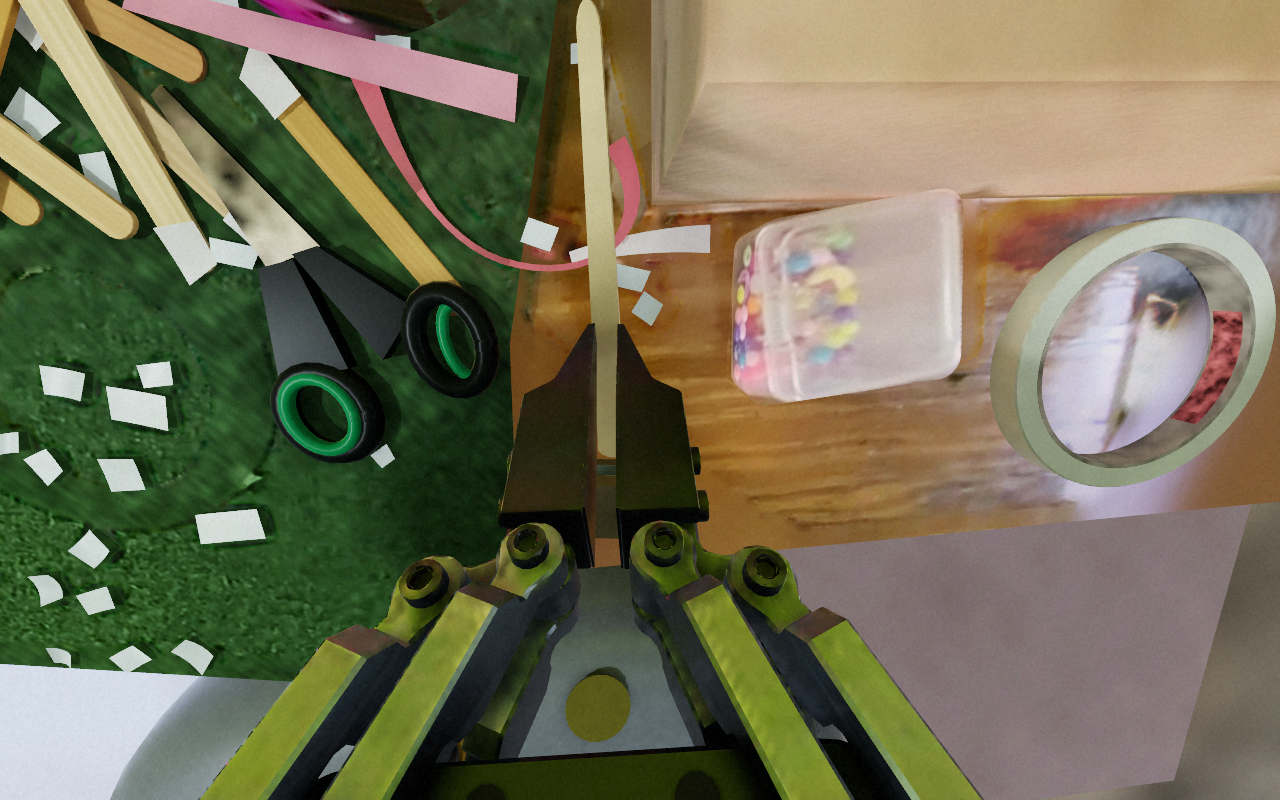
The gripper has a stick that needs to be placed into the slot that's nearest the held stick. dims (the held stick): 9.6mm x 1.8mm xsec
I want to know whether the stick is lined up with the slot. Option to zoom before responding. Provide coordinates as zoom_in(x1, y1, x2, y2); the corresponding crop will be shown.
zoom_in(540, 380, 670, 510)
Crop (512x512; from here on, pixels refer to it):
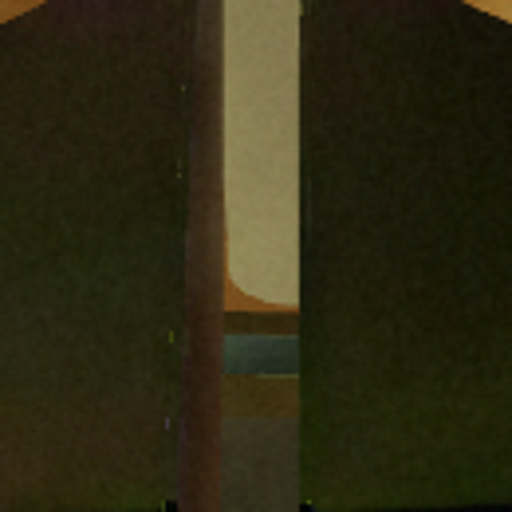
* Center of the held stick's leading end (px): (289, 299)
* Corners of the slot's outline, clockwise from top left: (171, 334), (309, 337), (307, 374), (165, 371)
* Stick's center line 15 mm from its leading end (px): (281, 163)
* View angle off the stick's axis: 44 deg
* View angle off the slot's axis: 37 deg
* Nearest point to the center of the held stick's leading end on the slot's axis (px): (236, 330)
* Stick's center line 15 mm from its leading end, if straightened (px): (282, 176)
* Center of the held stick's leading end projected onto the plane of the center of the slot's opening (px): (290, 322)
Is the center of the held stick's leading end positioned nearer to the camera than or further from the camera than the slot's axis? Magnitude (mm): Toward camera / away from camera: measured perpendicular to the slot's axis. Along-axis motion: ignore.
3 mm further
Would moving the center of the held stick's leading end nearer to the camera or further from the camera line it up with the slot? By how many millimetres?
3 mm nearer
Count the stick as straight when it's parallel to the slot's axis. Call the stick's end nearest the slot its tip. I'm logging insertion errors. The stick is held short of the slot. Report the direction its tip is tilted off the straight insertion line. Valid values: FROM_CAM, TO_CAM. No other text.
TO_CAM
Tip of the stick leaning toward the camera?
Yes
